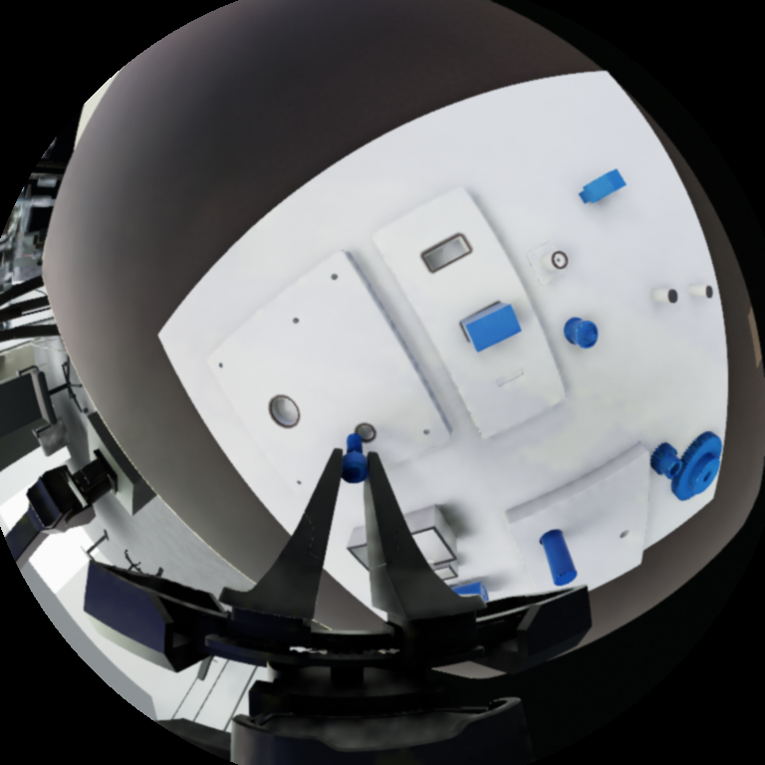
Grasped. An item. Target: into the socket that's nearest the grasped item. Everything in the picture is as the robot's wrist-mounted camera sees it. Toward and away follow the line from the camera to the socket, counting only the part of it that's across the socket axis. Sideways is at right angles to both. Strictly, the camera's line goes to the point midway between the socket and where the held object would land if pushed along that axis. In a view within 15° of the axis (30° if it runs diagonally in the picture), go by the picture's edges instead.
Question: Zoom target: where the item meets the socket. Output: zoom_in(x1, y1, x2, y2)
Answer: zoom_in(310, 400, 410, 500)
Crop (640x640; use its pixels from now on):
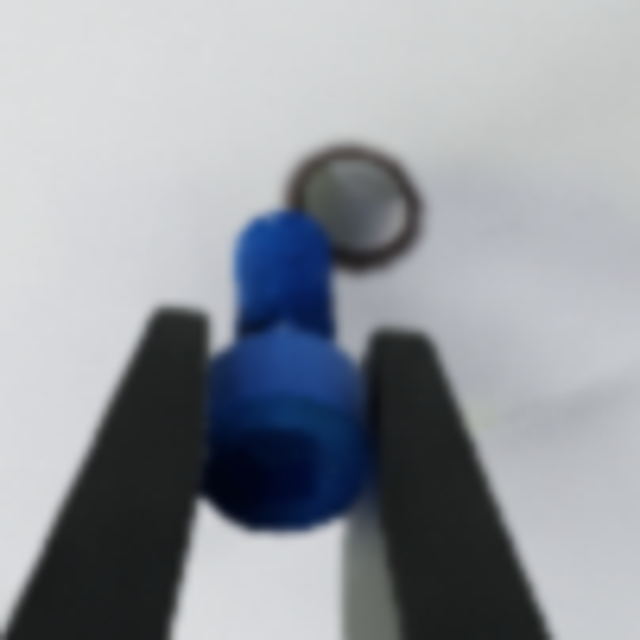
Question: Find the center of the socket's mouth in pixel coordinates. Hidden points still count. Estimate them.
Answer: (352, 210)
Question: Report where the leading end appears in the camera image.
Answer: (283, 248)
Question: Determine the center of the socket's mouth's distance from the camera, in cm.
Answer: 15.2 cm
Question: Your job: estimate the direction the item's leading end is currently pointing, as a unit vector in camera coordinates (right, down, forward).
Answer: [-0.09, -0.35, 0.93]
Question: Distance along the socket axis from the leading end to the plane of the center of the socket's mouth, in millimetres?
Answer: 7.7 mm
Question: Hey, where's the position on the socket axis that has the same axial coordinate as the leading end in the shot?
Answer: (330, 255)
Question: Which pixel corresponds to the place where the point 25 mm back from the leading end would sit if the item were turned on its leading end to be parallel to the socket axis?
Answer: (188, 421)
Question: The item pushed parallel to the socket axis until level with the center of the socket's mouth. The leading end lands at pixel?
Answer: (307, 204)
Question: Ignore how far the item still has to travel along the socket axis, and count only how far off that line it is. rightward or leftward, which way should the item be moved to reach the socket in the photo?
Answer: rightward
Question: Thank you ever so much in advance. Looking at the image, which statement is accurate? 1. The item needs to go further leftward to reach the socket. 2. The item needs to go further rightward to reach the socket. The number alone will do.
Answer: 2
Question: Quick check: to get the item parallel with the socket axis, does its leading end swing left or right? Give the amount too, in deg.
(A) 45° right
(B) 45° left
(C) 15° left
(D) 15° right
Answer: D
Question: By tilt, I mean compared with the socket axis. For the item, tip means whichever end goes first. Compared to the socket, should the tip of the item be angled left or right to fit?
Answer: Right.
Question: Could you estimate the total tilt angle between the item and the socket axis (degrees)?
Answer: 15°
